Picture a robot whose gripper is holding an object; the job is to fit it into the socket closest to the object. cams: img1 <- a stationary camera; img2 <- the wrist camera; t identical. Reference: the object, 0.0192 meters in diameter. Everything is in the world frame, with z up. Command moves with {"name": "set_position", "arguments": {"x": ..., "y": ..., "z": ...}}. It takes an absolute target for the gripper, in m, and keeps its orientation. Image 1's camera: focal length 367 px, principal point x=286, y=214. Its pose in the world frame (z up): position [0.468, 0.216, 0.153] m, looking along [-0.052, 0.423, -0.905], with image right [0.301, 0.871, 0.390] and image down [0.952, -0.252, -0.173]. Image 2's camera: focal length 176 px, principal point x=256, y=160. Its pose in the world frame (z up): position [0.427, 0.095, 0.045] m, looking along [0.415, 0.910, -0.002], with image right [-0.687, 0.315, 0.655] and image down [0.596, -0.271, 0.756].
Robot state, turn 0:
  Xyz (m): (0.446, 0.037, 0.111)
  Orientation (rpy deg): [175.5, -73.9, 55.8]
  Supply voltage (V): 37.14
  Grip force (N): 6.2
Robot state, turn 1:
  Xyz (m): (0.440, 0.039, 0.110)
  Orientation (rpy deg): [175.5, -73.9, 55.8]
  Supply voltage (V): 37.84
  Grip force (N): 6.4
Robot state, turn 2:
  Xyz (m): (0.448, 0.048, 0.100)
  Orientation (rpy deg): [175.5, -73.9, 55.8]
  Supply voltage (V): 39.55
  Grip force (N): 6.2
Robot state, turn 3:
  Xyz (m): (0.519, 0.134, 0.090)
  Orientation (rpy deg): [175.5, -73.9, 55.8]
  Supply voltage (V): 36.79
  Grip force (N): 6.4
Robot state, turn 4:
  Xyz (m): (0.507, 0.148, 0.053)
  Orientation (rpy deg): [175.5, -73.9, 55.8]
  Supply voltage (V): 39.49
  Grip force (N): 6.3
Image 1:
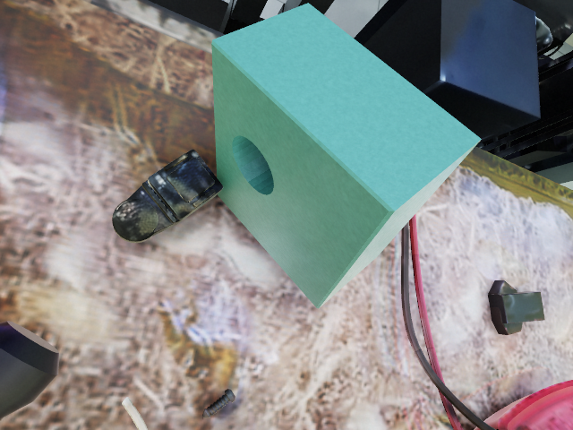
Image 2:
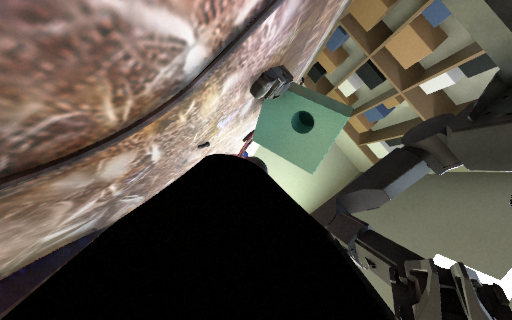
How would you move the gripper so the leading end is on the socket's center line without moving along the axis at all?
{"name": "set_position", "arguments": {"x": 0.499, "y": 0.146, "z": 0.051}}

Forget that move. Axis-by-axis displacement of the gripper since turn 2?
(0.059, 0.100, -0.047)

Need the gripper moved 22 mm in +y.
{"name": "set_position", "arguments": {"x": 0.507, "y": 0.170, "z": 0.053}}
